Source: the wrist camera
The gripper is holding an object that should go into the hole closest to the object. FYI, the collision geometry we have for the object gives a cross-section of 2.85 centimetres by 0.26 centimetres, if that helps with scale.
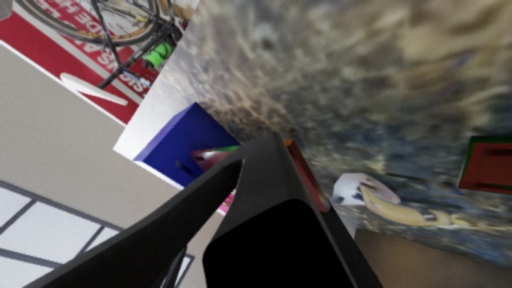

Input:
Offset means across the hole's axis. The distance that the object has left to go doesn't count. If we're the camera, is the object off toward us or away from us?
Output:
away from us
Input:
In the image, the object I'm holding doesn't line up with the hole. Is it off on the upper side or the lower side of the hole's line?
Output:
upper
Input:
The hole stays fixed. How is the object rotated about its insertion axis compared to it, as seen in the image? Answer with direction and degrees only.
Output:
clockwise 13 degrees
